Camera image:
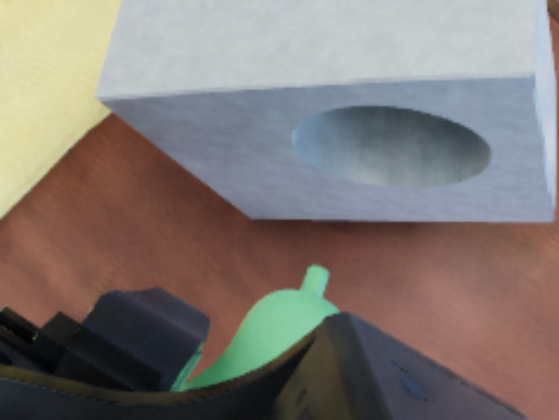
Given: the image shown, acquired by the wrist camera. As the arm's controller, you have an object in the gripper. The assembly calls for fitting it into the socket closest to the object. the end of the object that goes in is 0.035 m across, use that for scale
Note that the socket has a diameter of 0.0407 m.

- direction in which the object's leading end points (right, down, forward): [0.31, -0.86, 0.41]
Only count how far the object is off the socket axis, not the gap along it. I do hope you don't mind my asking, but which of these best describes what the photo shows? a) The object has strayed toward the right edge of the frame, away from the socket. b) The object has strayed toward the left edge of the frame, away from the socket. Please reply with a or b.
b
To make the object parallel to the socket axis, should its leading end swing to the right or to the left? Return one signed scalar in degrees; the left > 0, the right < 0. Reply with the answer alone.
+10
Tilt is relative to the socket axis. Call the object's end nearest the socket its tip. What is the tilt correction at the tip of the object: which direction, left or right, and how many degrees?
Left, 10°
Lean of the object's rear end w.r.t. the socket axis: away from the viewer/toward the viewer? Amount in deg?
toward, 7 degrees
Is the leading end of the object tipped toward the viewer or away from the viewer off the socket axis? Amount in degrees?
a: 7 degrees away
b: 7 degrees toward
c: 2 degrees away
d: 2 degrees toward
a
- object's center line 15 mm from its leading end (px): [295, 338]
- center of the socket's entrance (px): [390, 151]
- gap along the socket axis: 24 mm
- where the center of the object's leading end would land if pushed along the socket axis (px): [334, 154]
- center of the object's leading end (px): [319, 268]
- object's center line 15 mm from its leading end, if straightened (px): [309, 343]
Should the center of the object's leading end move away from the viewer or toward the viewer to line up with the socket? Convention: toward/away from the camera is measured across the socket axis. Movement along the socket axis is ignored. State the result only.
toward
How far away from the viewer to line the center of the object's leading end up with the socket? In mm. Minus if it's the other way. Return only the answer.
-5
